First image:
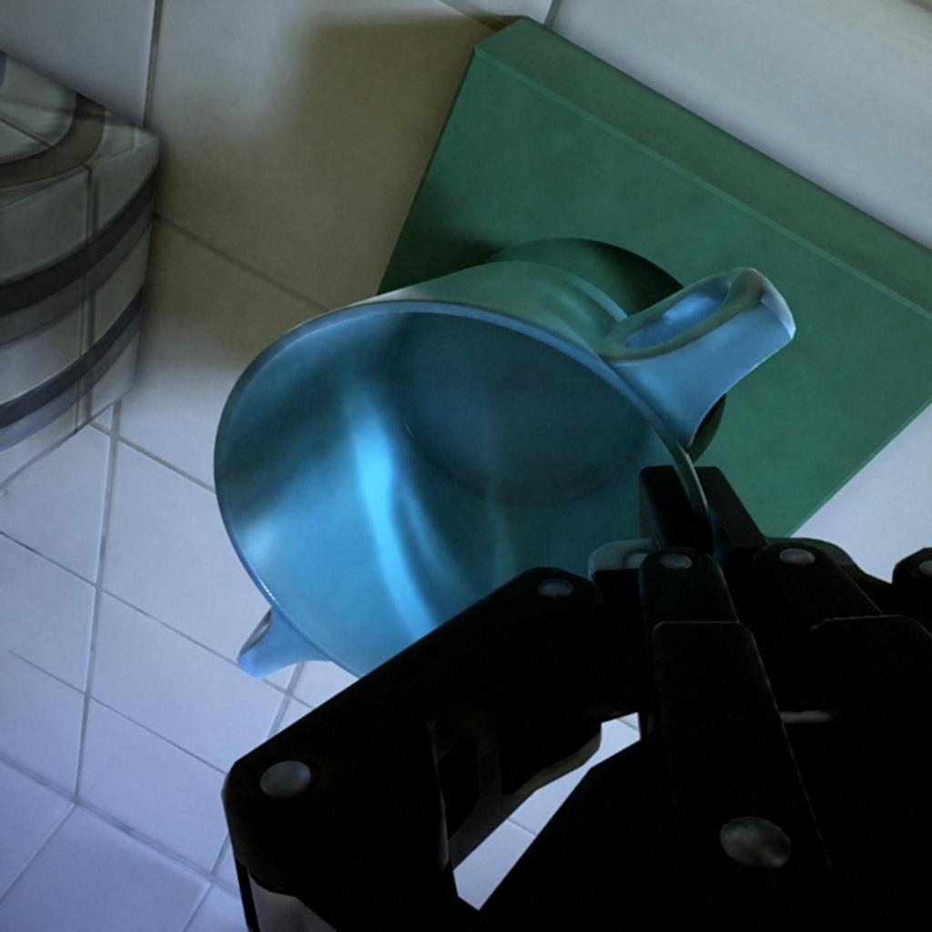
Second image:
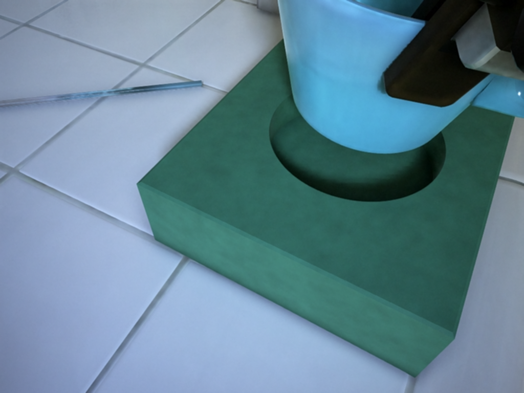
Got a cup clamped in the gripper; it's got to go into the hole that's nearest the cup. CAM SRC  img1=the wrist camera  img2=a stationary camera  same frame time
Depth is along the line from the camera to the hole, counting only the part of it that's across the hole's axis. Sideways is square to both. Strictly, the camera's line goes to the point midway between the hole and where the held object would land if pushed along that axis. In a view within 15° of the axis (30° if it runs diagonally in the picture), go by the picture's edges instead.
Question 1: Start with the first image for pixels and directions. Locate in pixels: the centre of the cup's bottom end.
(521, 385)
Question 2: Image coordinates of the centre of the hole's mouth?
(571, 381)
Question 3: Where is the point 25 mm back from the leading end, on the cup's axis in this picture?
(496, 436)
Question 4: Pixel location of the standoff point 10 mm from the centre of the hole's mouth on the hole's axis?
(561, 400)
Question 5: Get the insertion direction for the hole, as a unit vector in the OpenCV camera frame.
[0.34, -0.56, 0.75]
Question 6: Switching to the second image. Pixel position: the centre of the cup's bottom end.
(367, 98)
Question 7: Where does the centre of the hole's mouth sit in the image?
(356, 133)
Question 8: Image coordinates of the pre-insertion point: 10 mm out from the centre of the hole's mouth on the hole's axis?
(360, 115)
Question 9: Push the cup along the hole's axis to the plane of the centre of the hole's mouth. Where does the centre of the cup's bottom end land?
(361, 118)
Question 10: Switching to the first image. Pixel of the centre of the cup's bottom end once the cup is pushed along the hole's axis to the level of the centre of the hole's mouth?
(533, 364)
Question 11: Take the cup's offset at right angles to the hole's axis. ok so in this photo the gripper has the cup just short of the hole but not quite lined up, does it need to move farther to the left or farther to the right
farther to the right
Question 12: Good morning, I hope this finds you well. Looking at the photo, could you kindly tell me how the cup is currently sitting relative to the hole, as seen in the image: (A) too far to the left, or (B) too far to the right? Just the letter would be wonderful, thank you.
A
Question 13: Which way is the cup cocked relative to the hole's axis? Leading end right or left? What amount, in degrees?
3 degrees left
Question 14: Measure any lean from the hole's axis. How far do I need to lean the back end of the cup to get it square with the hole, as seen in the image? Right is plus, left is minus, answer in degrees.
-3°
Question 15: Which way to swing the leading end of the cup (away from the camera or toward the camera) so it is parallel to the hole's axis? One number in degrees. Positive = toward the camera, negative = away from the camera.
4
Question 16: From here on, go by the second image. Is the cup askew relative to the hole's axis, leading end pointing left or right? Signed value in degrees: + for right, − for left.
-4
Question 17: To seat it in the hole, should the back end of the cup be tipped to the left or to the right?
left
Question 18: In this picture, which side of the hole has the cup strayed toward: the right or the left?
It has strayed toward the right.
